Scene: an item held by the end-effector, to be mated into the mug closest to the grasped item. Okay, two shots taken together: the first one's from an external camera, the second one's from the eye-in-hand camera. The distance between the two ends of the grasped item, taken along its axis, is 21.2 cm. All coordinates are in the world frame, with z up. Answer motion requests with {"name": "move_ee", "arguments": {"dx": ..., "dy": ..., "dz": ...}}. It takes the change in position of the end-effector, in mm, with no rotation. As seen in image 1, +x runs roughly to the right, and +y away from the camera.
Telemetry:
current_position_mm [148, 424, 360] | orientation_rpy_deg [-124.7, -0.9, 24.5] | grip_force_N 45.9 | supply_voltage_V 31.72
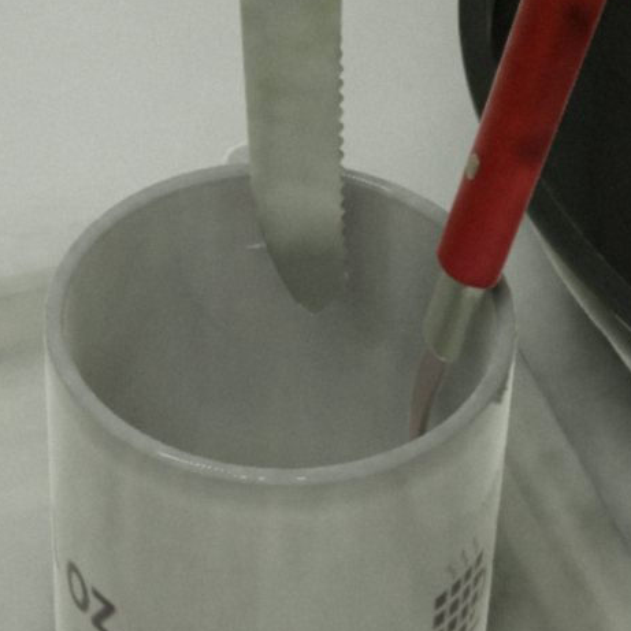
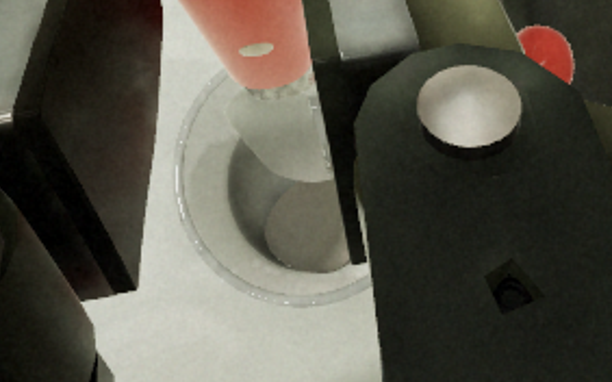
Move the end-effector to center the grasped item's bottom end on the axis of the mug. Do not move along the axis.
{"name": "move_ee", "arguments": {"dx": -6, "dy": 3, "dz": 0}}
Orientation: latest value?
[-124.7, -0.9, 24.5]
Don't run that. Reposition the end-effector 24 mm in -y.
{"name": "move_ee", "arguments": {"dx": 0, "dy": -24, "dz": 0}}
